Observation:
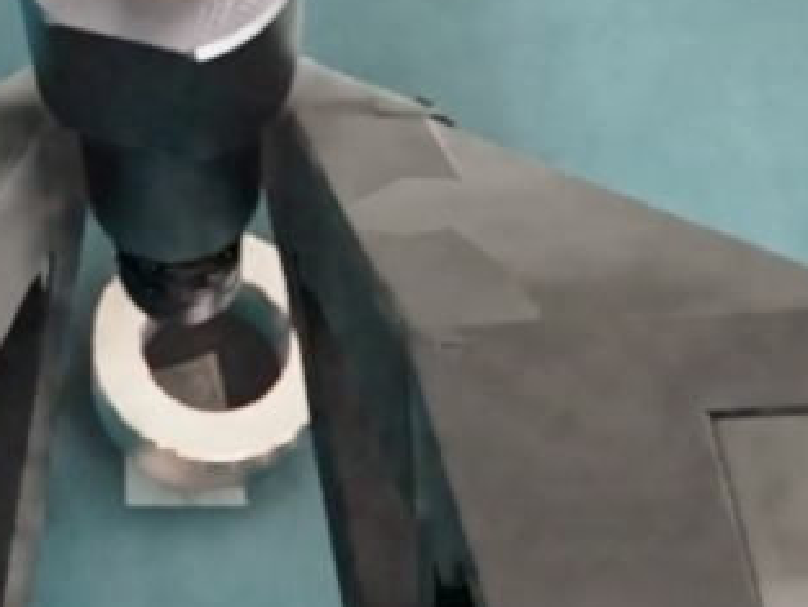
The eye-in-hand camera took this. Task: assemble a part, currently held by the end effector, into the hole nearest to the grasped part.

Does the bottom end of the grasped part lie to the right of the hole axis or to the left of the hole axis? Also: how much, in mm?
left, 4.1 mm
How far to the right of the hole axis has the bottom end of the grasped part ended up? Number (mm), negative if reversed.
-4.1
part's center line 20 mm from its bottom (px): (174, 177)
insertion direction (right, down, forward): [-0.06, 0.43, 0.90]
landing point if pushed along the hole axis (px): (174, 340)
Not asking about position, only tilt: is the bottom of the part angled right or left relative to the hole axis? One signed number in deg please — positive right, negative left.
+4.1
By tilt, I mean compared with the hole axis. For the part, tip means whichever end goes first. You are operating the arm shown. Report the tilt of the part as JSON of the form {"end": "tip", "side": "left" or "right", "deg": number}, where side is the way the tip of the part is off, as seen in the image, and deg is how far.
{"end": "tip", "side": "right", "deg": 4.1}
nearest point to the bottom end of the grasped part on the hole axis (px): (225, 276)
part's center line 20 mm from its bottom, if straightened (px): (192, 177)
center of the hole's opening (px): (215, 341)
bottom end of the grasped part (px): (181, 275)
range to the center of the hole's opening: 19.1 cm
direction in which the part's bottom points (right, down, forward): [0.01, 0.44, 0.90]
